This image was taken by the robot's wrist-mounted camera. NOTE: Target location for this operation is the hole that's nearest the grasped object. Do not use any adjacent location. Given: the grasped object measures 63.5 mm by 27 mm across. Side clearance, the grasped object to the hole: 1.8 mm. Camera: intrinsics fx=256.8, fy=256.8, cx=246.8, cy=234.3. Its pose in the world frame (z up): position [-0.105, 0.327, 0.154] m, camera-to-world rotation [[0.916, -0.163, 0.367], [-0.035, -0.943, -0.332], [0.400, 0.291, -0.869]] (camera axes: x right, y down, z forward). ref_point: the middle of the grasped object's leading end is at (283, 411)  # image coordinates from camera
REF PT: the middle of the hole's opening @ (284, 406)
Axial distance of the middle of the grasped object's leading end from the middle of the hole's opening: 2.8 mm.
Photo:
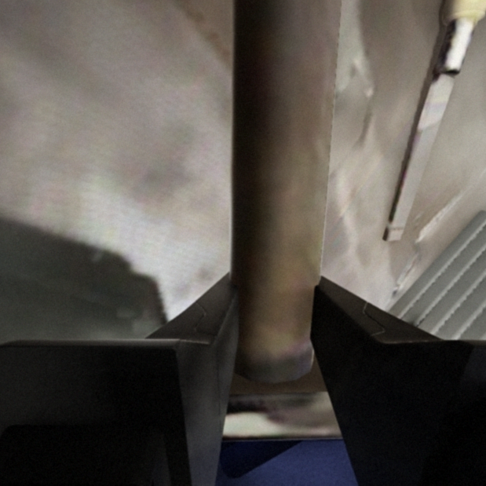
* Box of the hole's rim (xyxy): [203, 357, 366, 484]
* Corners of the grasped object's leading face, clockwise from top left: (217, 387), (341, 384), (364, 440), (211, 444)
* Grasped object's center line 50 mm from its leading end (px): (287, 314)
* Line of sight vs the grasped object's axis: 37°
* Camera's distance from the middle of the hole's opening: 14.2 cm
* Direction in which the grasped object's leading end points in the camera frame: [0.01, 0.95, 0.32]
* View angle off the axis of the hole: 37°
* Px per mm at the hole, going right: 2.2
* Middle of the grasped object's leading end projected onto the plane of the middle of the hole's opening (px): (283, 415)
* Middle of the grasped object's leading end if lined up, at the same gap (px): (284, 402)
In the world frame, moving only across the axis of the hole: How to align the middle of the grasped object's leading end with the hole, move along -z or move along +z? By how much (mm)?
-z, 3 mm
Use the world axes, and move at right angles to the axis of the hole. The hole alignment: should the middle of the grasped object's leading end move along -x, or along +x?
+x
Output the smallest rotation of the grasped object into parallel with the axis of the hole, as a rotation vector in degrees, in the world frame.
[0, 0, 1]
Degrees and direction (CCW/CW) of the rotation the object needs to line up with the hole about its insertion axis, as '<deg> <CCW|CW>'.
23 CCW
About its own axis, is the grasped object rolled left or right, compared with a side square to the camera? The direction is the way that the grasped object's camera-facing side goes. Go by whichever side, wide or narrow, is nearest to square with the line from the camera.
Right
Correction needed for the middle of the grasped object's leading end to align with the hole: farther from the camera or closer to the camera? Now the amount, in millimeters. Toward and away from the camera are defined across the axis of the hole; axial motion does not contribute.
Farther, 4 mm
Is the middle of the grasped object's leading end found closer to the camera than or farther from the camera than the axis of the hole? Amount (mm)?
Closer, 4 mm
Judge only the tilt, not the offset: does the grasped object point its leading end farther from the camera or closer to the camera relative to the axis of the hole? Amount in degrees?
Closer, 1°
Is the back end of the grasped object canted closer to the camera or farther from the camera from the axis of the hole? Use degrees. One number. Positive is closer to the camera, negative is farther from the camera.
-1
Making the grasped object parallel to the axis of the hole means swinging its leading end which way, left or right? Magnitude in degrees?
Right, 1°
